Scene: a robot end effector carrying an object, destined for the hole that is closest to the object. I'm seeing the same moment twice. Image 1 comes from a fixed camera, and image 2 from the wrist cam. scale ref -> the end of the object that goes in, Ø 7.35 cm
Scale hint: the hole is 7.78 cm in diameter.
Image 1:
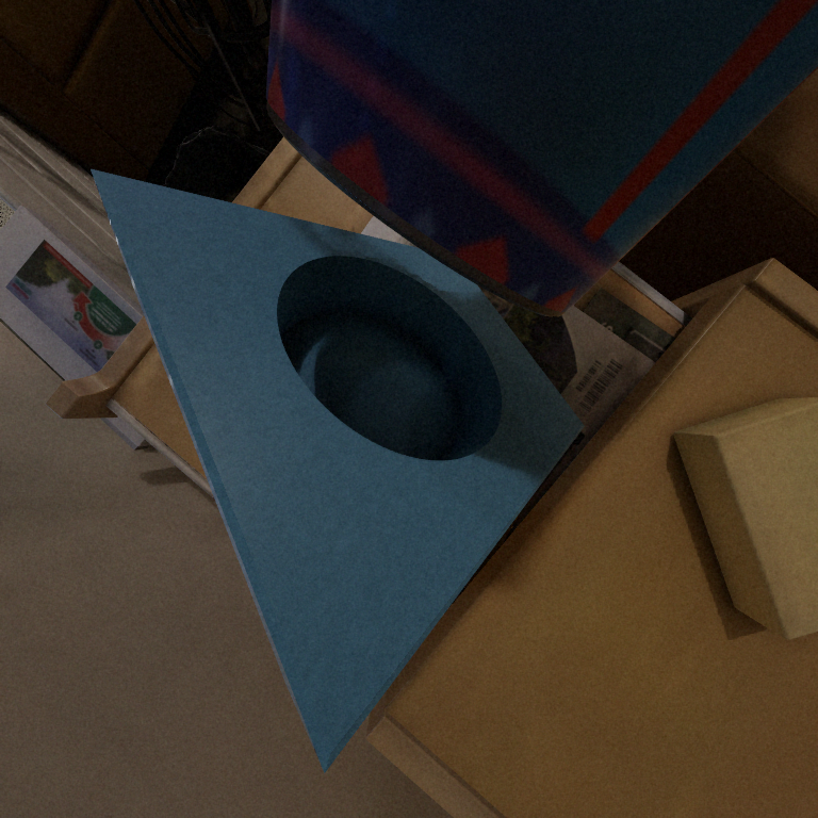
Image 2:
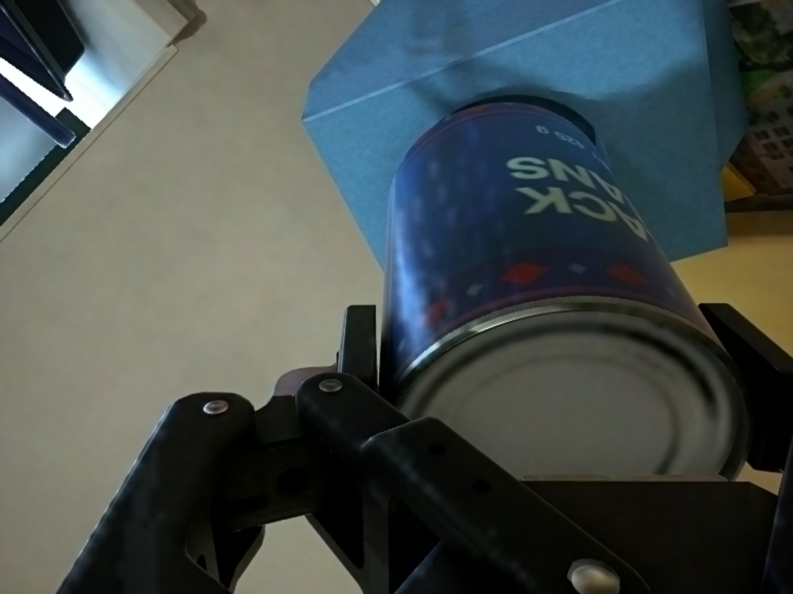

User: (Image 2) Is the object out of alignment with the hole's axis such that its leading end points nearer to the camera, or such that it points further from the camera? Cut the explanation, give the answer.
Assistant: Further

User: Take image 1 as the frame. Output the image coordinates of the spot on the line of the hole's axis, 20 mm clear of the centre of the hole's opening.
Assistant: (451, 293)

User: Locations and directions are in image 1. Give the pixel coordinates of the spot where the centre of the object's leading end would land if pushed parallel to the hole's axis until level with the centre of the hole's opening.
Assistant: (387, 312)

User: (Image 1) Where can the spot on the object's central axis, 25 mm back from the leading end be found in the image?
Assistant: (517, 63)

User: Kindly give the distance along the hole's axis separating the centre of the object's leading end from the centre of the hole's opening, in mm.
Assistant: 29.4 mm

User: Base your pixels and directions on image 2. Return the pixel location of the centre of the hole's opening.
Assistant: (505, 191)

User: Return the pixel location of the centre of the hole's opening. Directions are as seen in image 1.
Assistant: (412, 343)

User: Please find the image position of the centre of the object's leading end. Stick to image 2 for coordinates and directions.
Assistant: (497, 209)

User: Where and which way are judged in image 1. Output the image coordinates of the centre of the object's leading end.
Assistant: (440, 220)

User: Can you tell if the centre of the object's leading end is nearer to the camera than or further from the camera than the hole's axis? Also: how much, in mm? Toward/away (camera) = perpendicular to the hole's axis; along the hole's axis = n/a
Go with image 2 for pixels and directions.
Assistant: Nearer, 13.1 mm

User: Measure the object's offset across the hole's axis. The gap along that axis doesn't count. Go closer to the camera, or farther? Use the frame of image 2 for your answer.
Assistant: Farther.

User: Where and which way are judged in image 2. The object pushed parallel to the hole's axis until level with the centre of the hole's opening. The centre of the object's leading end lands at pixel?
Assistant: (488, 164)

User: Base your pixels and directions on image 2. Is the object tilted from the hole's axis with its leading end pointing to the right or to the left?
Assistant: Left

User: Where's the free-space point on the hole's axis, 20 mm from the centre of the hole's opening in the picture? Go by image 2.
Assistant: (511, 222)

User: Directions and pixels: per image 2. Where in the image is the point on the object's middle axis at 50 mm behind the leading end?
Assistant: (517, 289)
